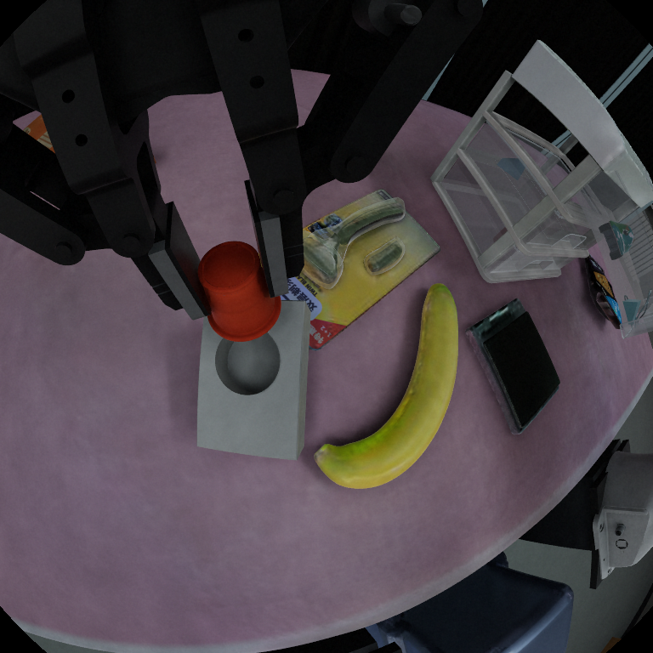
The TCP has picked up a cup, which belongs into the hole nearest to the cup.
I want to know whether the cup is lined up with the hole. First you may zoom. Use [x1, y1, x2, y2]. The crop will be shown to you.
[180, 220, 410, 450]
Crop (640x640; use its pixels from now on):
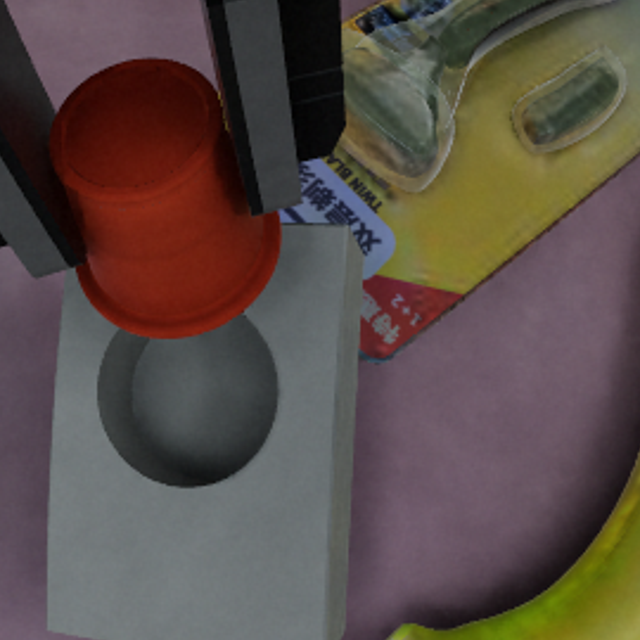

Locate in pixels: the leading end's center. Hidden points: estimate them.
(177, 243)

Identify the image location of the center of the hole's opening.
(184, 390)

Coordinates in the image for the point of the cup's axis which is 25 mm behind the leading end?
(139, 141)

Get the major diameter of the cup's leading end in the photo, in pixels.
209 px

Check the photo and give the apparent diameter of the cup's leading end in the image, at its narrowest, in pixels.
178 px

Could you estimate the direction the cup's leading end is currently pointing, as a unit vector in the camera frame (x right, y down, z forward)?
[-0.05, 0.44, 0.90]

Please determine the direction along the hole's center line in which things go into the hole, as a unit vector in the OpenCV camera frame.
[0.05, 0.15, 0.99]

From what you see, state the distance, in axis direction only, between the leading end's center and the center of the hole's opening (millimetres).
27.8 mm

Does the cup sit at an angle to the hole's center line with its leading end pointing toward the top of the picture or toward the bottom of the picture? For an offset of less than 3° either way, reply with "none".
Down

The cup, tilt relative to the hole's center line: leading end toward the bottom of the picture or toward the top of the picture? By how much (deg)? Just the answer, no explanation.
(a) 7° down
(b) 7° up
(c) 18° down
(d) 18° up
c

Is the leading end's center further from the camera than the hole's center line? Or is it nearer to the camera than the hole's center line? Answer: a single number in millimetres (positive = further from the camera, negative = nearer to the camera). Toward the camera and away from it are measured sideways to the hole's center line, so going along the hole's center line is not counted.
0.0

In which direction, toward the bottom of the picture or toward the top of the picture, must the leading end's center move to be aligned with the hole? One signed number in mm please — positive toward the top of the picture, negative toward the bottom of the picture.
-21.8

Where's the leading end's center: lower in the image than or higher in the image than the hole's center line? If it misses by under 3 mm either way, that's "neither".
Higher
